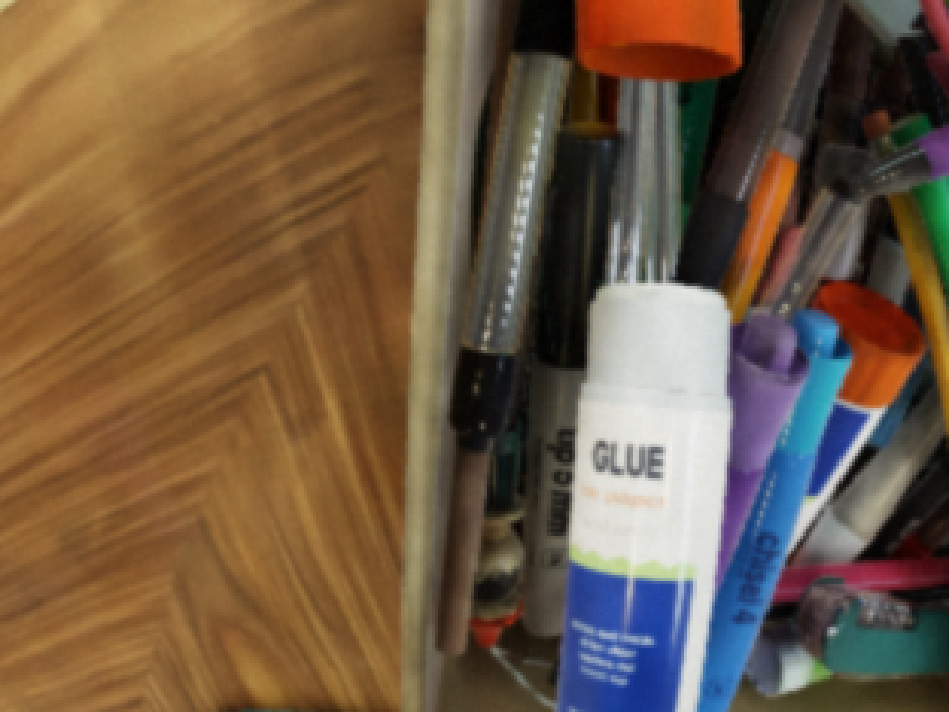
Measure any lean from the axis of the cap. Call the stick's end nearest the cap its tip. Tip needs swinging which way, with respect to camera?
Toward the camera.

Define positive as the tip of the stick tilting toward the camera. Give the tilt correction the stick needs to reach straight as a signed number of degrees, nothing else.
8

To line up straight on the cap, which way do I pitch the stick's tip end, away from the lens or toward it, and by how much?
Toward the lens, 8°
